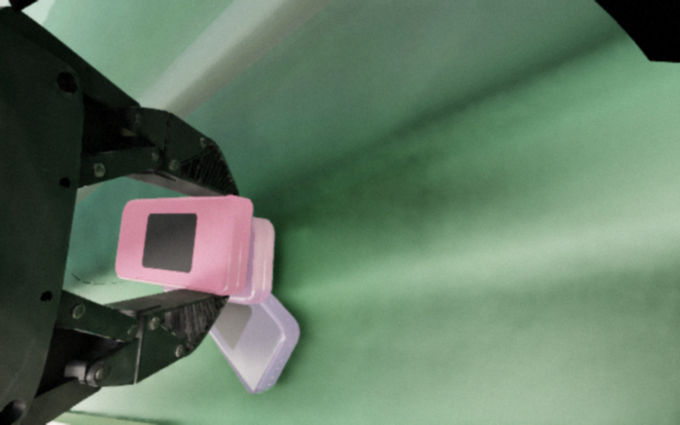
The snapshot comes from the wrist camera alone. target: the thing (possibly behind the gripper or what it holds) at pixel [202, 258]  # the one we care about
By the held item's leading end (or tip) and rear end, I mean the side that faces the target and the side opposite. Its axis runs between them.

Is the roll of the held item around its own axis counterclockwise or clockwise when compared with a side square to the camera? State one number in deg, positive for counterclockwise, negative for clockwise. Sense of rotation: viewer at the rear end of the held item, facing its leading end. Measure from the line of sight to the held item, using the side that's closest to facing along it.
0

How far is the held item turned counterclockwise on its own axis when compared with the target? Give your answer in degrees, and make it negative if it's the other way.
-2

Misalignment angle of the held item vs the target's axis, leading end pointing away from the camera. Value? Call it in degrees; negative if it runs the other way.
7

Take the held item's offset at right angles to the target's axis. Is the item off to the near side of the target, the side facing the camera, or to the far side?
near

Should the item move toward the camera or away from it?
away

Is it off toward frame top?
Yes

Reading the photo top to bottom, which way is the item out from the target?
Toward the top
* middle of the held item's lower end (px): (190, 242)
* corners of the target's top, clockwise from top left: (167, 223), (257, 216), (251, 306), (160, 292)
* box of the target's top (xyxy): [160, 216, 257, 306]
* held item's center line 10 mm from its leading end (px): (176, 241)
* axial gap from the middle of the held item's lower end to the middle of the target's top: 15 mm
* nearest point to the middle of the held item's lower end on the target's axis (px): (182, 258)
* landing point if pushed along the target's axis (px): (210, 243)
